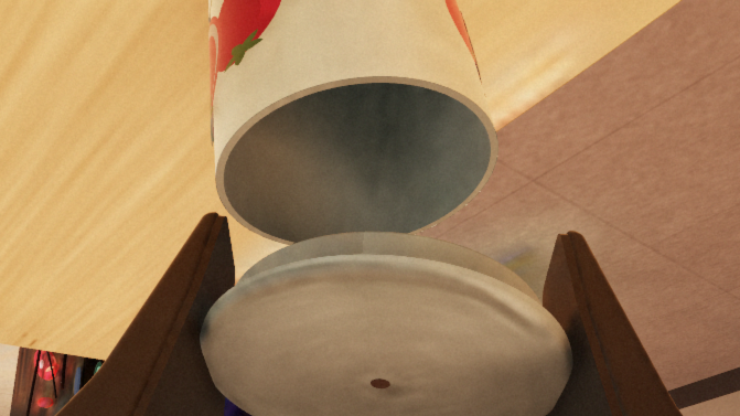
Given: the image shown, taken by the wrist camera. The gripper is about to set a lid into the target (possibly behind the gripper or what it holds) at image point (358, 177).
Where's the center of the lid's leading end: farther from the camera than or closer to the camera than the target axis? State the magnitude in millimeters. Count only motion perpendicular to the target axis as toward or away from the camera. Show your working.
Leading end at (384, 331), target at (358, 177)
Gap along the axis ≈ 27.7 mm
Pushed straight in, it lands at (356, 163)
Its miss has a component of 14.0 px closer to the camera
Scale that way ≈ 3.81 px/mm
Offset = 14.0 / 3.81 = 3.7 mm
So: 3.7 mm closer

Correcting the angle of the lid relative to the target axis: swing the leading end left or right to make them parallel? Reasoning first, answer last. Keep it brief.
Leading end at (384, 331)
10 mm back along its center line: (380, 401)
If it were straight, that would be at (396, 405)
The difference has a component of 15.6 px left
At about 8.1 px/mm, that's 15.6 / 8.1 = 1.9 mm
Its tail end leans asin(1.9 / 10) = 11° that way, so its leading end points right
So: Left

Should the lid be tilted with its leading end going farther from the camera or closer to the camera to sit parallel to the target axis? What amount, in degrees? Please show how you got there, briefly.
If it were straight, the lid would be seen about 68° from end-on
It's seen about 58° from end-on
Its tail end leans 68 - 58 = 10° closer to the camera, so its leading end points farther from the camera
So: 10° closer
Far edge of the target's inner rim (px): (369, 243)
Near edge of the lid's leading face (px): (374, 229)
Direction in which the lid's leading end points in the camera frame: [0.09, -0.77, 0.63]
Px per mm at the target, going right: 6.4
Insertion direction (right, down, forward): [-0.13, -0.85, 0.51]
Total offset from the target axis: 3.7 mm
